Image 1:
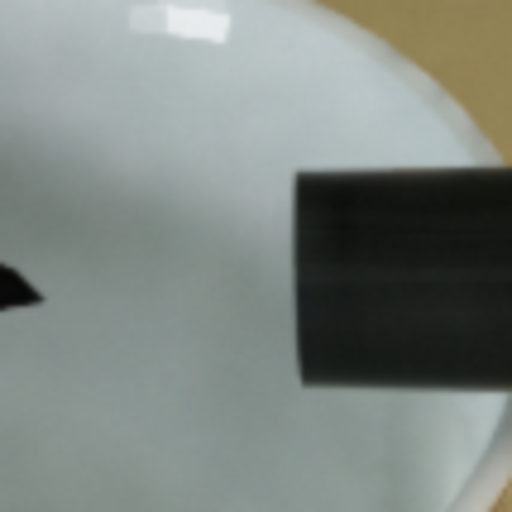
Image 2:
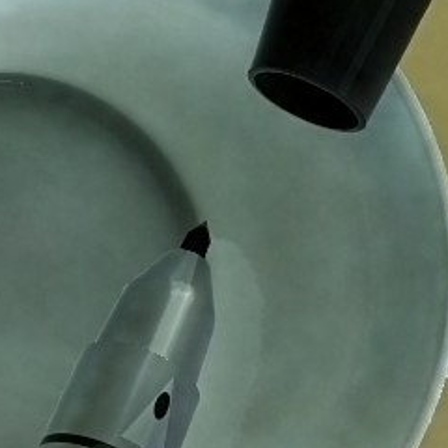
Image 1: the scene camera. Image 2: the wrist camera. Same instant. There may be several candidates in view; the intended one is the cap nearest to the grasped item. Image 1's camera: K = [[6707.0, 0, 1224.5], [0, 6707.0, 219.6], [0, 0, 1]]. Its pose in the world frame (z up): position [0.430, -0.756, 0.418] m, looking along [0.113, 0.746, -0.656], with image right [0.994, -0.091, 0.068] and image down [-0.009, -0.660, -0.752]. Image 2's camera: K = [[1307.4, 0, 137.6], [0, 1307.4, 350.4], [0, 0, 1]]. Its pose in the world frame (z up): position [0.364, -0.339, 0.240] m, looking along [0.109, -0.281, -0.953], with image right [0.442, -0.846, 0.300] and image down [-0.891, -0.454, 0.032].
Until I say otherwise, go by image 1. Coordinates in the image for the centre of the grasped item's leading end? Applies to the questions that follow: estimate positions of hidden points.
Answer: [47, 301]
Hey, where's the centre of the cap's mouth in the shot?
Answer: [297, 279]
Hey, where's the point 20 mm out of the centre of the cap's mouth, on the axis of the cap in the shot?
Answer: [19, 284]
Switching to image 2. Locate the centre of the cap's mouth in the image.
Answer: [306, 100]
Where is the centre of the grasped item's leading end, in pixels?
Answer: [206, 220]
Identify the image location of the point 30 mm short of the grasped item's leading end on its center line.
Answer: [121, 420]
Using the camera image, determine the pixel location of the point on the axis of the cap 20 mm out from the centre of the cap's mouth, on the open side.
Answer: [235, 242]
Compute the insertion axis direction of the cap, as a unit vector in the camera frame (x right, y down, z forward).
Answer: [0.44, -0.89, 0.10]
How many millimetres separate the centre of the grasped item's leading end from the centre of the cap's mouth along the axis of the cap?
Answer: 18.4 mm
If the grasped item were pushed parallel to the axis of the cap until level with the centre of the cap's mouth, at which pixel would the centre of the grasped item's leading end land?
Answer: [270, 92]
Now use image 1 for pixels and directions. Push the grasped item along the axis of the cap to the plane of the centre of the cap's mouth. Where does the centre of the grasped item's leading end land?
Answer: [300, 297]
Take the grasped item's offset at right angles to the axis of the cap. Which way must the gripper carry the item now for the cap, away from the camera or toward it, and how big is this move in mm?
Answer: Toward the camera, 5.5 mm.
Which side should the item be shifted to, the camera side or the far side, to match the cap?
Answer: The camera side, 5.5 mm.
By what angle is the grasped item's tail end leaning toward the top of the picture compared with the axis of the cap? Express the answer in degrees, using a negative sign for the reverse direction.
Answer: +18
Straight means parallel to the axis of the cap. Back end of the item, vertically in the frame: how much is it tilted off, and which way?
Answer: 18°, up
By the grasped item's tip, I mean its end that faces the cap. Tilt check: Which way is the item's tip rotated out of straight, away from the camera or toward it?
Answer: The tip is rotated 12° away from the camera.
